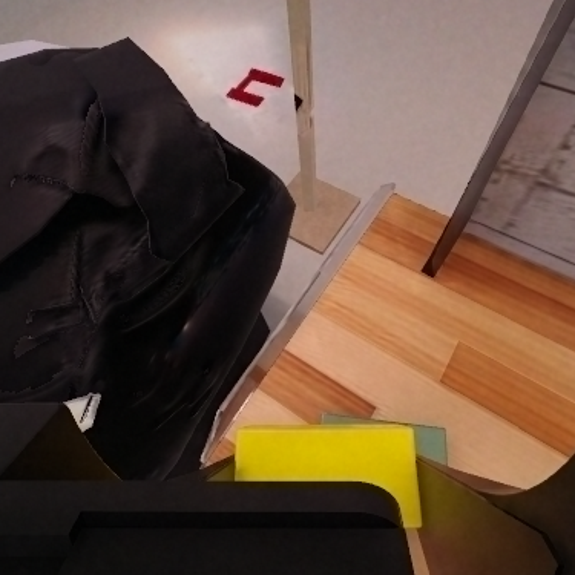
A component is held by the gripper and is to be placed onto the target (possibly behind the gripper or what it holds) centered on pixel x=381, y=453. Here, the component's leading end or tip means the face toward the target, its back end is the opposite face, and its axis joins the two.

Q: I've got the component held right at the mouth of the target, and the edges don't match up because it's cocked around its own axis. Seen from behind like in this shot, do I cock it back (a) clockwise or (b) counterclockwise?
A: a
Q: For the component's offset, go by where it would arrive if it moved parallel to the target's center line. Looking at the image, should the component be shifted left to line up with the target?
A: No
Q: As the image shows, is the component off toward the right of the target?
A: No
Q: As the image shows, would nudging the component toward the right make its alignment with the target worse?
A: No
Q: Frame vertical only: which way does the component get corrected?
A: Toward the top
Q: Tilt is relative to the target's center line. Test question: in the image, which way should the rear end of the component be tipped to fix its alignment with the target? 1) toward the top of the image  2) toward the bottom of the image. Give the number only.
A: 1
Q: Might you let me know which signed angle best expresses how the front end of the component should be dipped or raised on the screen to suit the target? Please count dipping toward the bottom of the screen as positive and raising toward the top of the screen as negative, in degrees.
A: +10°
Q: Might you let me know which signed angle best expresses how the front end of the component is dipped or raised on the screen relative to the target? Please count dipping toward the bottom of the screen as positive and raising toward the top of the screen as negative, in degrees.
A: -10°
